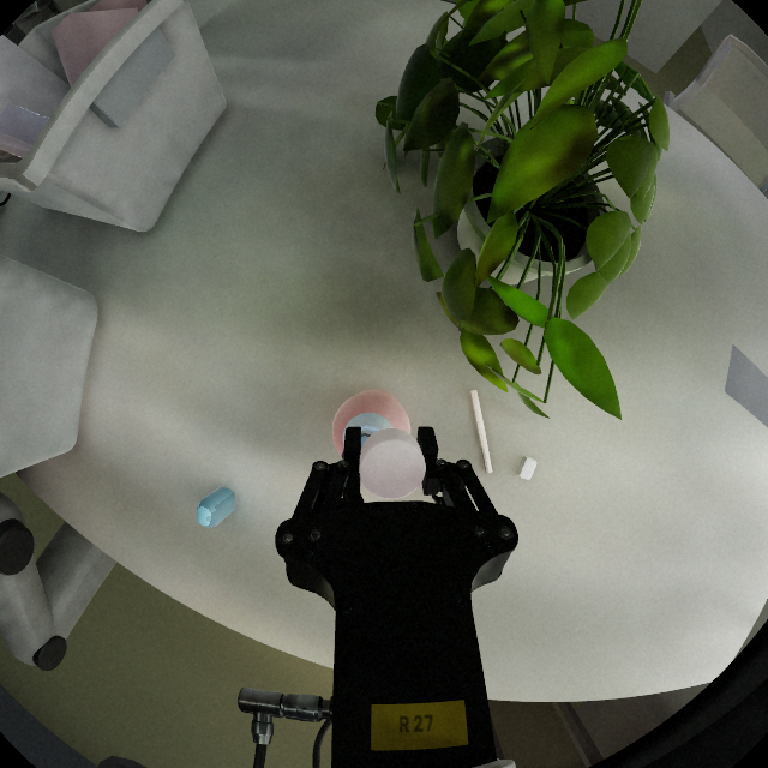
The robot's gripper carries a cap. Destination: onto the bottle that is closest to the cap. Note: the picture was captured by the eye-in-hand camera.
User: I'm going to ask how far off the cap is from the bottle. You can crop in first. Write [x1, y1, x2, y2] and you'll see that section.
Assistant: [320, 380, 470, 530]
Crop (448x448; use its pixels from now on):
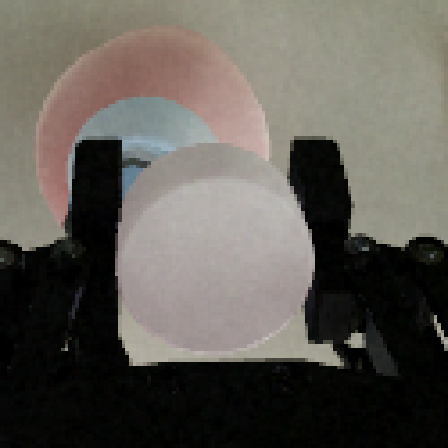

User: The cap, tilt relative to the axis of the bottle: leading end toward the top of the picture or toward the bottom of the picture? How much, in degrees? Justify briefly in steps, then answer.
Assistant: Leading end at (209, 229)
10 mm back along its center line: (213, 254)
If it were straight, that would be at (211, 243)
The difference has a component of 11.3 px toward the bottom of the picture
At about 6.28 px/mm, that's 11.3 / 6.28 = 1.8 mm
Its rear end leans asin(1.8 / 10) = 10° that way, so its leading end points toward the top of the picture
Final answer: Up, 10 degrees

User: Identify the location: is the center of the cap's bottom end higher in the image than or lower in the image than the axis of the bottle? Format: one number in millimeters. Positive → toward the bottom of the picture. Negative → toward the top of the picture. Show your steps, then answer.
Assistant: Leading end at (209, 229), bottle at (132, 226)
Gap along the axis ≈ 11.6 mm
Pushed straight on, it lands at (208, 215)
Its miss has a component of 11.0 px toward the top of the picture
Scale that way ≈ 5.61 px/mm
Offset = 11.0 / 5.61 = 2.0 mm
Final answer: -2.0
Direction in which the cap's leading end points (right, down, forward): [-0.04, -0.18, 0.98]
